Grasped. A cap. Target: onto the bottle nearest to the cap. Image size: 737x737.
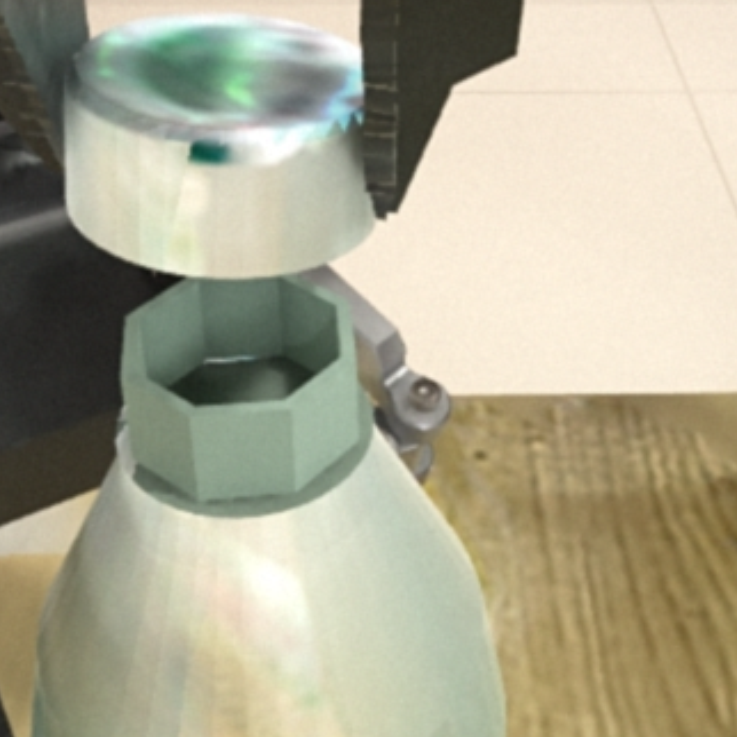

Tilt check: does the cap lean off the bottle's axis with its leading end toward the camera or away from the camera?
toward

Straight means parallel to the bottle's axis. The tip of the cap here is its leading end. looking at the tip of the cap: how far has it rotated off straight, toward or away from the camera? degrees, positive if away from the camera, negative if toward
-6°

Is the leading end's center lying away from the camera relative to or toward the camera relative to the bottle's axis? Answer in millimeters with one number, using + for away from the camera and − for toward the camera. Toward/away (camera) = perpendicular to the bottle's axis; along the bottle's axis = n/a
0.6

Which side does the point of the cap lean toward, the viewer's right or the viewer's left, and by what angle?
The viewer's left, 6°

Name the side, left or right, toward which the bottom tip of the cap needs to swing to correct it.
right
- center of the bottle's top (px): [238, 336]
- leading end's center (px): [224, 204]
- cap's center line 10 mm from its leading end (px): [228, 110]
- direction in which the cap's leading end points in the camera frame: [-0.10, 0.89, 0.45]

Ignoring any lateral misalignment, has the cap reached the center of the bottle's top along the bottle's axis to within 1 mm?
no
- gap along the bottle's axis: 16.0 mm
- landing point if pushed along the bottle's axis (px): [235, 333]
